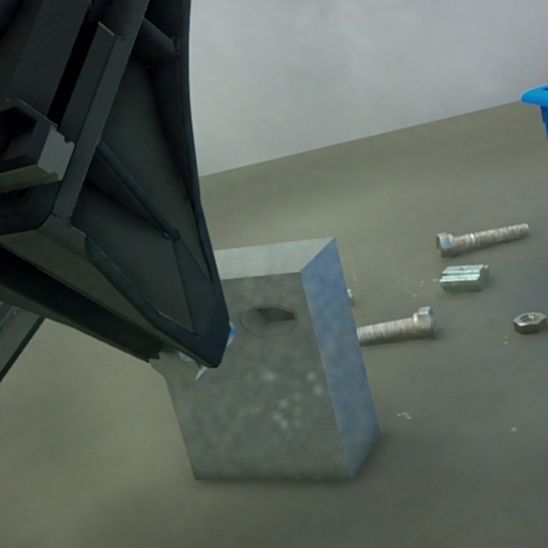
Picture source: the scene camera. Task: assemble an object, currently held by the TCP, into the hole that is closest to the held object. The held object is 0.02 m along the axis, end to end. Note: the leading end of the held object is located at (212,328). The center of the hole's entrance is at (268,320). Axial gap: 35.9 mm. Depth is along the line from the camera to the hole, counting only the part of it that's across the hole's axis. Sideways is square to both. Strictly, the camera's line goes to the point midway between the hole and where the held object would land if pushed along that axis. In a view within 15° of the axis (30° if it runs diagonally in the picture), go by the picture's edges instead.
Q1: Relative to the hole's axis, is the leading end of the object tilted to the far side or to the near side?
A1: near side

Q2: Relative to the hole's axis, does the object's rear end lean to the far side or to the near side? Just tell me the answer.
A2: far side

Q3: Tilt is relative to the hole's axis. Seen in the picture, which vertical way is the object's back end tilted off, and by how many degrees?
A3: Down, 2°

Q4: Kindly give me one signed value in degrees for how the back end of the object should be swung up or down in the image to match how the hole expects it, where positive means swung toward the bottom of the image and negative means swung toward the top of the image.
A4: -2°
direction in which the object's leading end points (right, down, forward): [0.51, -0.53, 0.68]
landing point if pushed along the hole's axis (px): (259,283)
